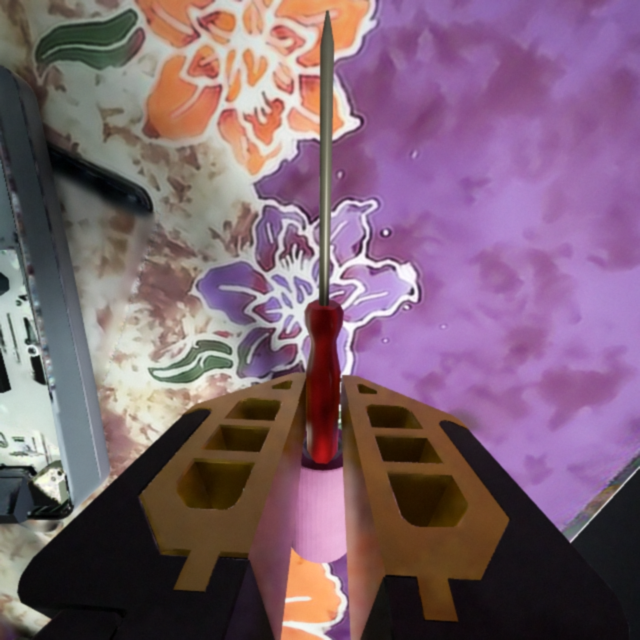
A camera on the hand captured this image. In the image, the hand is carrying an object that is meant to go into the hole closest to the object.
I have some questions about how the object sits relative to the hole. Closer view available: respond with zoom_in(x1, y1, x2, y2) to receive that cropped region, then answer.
zoom_in(230, 330, 440, 540)
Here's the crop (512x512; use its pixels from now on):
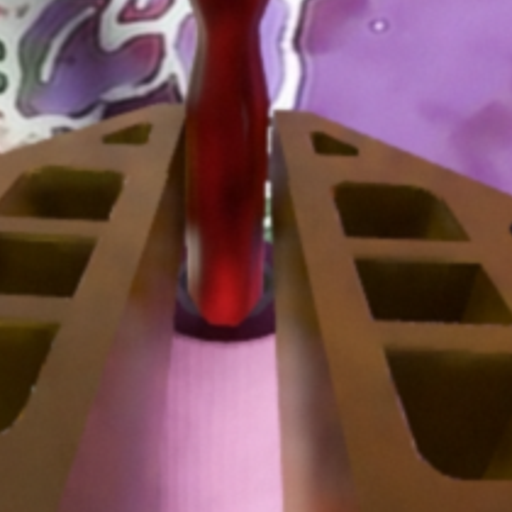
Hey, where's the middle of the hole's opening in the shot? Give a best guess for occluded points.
(224,281)
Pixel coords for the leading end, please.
(224,306)
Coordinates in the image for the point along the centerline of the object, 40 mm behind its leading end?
(227,72)
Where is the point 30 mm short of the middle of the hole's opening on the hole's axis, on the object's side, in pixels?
(227,107)
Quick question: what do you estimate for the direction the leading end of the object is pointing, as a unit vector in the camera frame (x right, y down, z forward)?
[-0.01, 0.92, 0.39]
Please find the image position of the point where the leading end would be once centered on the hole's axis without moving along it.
(225,266)
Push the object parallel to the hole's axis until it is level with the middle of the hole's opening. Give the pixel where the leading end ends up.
(224,321)
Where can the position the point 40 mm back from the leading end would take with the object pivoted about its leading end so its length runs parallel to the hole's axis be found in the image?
(229,48)
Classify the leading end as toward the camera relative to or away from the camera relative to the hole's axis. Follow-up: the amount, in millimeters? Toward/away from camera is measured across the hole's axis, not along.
toward, 9 mm
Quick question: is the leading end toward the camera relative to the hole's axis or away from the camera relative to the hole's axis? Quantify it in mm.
toward, 9 mm
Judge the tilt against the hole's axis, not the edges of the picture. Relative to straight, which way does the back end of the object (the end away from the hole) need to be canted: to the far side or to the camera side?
Far side
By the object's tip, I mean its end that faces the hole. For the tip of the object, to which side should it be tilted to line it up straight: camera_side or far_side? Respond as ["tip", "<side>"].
["tip", "camera_side"]
